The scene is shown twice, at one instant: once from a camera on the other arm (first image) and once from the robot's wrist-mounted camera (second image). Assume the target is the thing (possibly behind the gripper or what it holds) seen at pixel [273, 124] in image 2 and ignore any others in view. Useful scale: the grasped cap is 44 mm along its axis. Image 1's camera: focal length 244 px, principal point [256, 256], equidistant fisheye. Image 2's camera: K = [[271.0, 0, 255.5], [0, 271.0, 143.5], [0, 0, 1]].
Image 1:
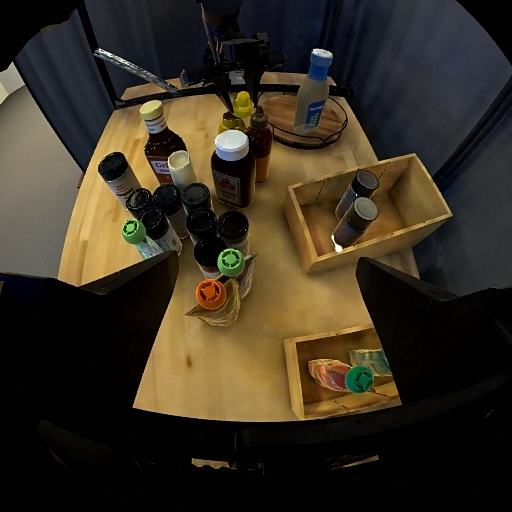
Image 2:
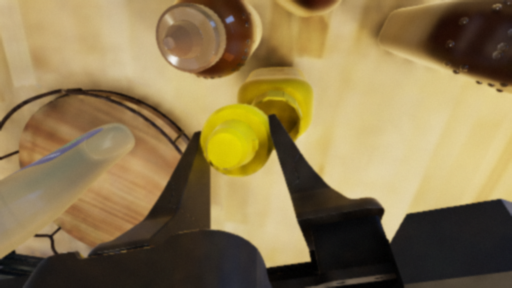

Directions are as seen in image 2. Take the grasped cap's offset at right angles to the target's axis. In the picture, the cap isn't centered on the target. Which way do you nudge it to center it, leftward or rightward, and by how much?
Rightward, 18 mm
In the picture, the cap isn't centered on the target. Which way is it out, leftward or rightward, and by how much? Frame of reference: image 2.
Leftward, 18 mm
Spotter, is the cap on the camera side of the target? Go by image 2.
No
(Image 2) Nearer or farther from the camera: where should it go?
nearer
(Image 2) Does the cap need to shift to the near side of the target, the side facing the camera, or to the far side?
near
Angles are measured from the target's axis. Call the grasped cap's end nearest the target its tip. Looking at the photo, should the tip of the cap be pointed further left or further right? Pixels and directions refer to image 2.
It should be pointed further left.
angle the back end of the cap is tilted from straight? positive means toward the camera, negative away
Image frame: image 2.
+15°
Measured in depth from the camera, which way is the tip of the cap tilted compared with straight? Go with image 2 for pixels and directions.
Away from the camera
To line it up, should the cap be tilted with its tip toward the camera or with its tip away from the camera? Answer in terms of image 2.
Tilt it 15° with its tip toward the camera.
